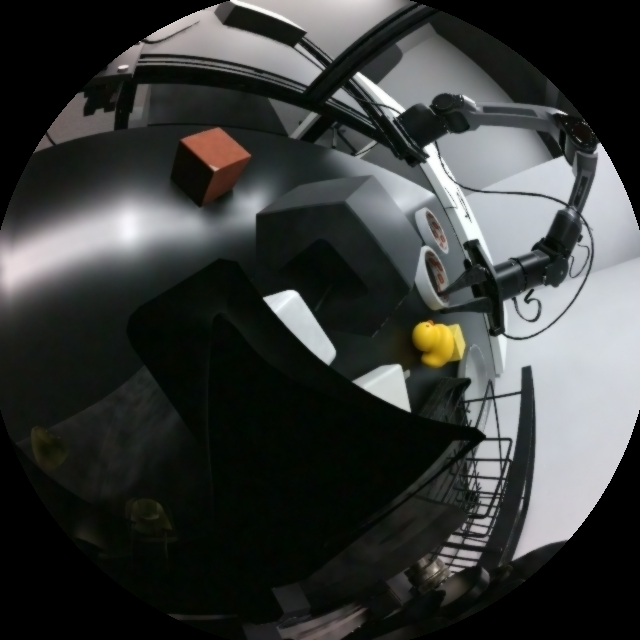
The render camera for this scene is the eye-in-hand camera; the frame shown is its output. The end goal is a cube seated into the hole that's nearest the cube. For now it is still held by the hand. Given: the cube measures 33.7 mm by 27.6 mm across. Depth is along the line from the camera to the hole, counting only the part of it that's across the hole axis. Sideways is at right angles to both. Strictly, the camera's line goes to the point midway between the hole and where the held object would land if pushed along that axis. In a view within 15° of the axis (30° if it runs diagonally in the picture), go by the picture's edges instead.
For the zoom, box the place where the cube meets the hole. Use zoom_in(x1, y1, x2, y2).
zoom_in(220, 140, 430, 350)
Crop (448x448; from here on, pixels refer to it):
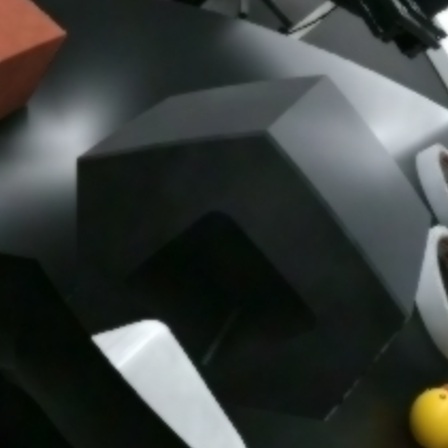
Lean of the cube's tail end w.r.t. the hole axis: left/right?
Left
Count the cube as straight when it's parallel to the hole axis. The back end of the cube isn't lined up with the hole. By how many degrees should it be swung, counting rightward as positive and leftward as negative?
+9°
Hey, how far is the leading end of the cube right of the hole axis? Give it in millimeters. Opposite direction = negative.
0
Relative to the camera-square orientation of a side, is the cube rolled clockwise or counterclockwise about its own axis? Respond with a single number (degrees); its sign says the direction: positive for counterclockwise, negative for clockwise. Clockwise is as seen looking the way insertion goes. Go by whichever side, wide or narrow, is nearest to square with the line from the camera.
-21
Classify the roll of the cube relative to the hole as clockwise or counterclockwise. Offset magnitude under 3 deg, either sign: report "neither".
Clockwise
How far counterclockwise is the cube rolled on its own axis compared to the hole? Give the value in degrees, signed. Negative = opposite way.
-8
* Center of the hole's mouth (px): (212, 300)
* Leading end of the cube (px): (151, 392)
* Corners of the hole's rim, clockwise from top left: (118, 281), (218, 203), (324, 325), (208, 370)
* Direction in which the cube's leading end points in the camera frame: [0.56, -0.63, 0.54]
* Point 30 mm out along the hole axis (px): (134, 416)
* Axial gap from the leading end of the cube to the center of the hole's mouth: 24 mm
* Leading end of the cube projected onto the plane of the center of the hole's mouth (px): (212, 302)
